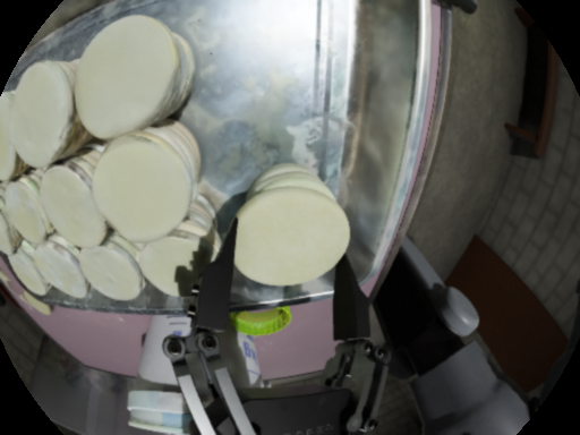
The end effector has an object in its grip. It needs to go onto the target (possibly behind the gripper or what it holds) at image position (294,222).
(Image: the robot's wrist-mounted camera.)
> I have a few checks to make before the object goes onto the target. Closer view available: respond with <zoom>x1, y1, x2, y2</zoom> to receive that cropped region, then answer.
<zoom>150, 110, 370, 330</zoom>
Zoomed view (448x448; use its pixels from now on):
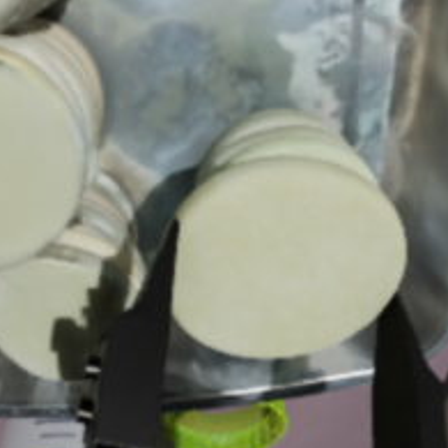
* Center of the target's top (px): (294, 230)
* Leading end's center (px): (284, 262)
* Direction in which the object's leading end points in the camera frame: [-0.20, -0.54, 0.82]
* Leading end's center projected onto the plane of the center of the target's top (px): (265, 204)

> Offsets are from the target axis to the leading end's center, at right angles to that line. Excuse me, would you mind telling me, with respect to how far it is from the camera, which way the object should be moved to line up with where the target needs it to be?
Farther from the camera
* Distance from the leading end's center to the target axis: 0.017 m
